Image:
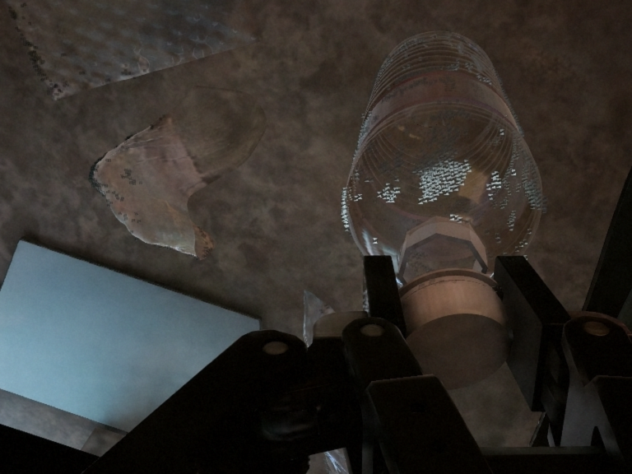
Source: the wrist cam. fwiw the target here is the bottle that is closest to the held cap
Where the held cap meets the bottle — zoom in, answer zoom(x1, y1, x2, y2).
zoom(350, 190, 570, 410)
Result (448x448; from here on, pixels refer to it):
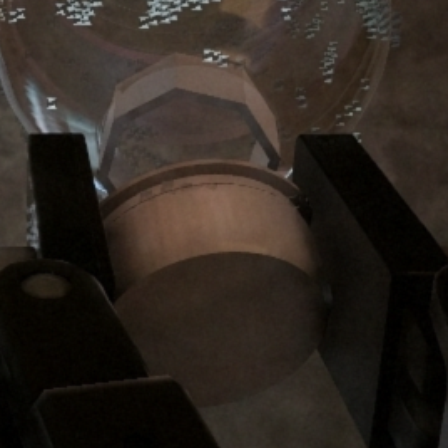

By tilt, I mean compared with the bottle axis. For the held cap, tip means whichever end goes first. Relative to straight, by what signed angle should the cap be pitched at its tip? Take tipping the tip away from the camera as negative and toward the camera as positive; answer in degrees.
-12°

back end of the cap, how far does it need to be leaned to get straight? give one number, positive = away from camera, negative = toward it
-12°

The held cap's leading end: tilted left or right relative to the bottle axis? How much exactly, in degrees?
11° left

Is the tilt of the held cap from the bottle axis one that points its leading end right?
No

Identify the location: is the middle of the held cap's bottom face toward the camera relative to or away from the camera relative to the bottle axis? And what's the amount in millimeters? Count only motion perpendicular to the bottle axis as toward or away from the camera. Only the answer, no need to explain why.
0.8 mm toward

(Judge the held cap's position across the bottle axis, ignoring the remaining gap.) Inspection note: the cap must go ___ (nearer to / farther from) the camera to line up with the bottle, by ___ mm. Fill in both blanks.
Farther from, 0.8 mm

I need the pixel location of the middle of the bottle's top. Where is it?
[187, 168]

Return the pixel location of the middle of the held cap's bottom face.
[192, 249]

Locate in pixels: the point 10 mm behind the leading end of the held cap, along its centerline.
[210, 309]

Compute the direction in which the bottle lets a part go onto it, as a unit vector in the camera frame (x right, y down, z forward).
[0.15, -0.45, 0.88]

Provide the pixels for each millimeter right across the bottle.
7.4

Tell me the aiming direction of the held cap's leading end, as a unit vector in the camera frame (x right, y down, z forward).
[-0.06, -0.62, 0.79]

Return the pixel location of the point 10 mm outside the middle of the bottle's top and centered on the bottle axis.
[188, 206]

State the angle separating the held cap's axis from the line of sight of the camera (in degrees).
47

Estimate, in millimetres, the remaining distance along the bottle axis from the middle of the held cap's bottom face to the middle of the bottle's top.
21.3 mm

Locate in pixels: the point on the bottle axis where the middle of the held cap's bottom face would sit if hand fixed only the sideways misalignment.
[189, 255]

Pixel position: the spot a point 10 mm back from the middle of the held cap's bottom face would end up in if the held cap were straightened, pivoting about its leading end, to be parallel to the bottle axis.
[193, 297]

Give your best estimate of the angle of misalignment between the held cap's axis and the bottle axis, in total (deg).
16
